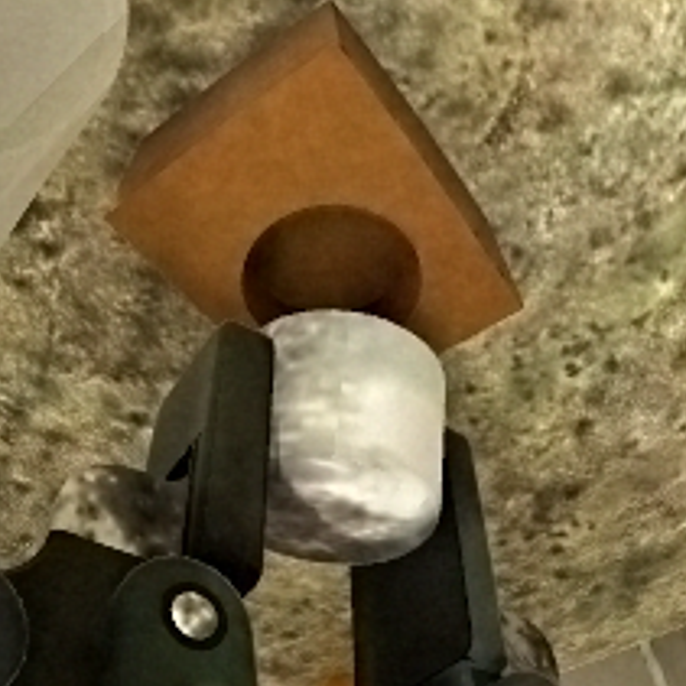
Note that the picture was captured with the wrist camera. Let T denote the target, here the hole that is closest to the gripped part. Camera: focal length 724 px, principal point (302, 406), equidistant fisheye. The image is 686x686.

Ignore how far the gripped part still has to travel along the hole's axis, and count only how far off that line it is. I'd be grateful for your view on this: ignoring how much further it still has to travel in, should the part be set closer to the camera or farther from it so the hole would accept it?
farther
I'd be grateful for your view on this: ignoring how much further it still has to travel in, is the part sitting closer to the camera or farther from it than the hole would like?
closer
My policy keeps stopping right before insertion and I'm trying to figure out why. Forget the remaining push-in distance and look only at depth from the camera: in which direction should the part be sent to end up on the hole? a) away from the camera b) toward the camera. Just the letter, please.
a
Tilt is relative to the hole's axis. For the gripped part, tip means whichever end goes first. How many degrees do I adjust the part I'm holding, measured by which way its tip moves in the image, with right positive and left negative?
-9°
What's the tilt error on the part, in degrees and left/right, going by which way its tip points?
9° right
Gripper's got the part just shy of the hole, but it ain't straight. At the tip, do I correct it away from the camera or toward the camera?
Away
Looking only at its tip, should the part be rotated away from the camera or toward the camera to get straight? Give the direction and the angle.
Away from the camera, 12°
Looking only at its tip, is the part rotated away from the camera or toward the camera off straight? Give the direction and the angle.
Toward the camera, 12°
